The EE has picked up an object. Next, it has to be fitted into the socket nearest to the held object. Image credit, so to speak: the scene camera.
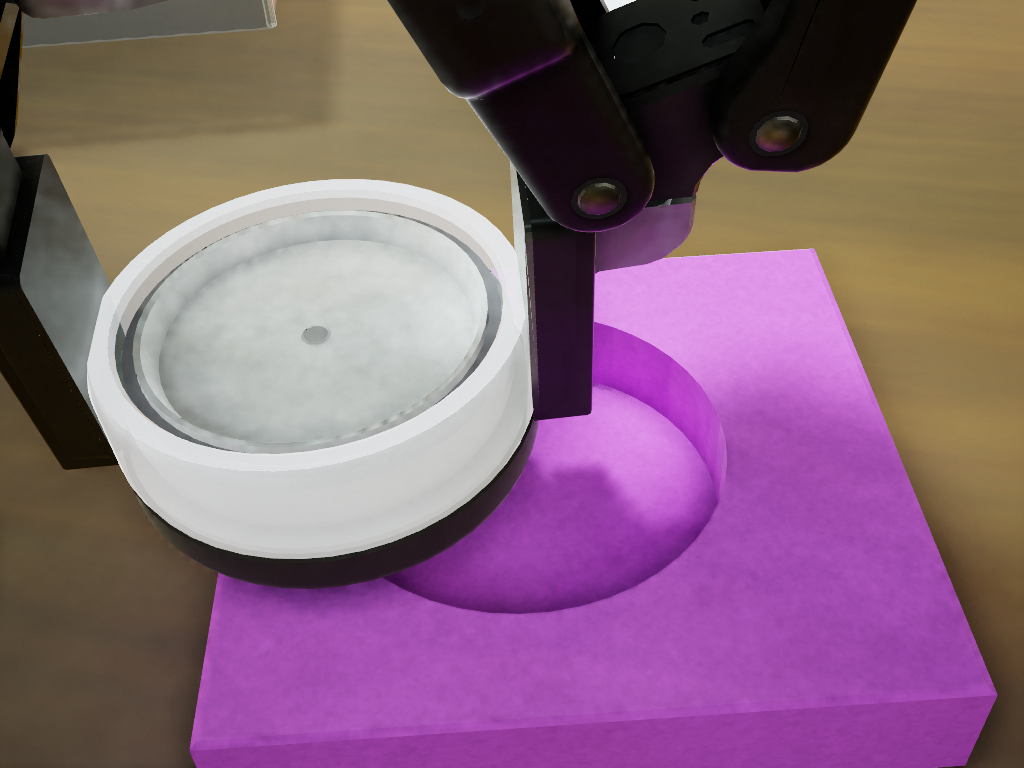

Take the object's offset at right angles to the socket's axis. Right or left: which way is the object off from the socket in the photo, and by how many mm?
Left, 26 mm
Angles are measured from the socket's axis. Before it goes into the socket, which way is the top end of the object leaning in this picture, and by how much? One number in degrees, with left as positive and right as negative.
2°
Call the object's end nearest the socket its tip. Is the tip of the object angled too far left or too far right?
Too far right
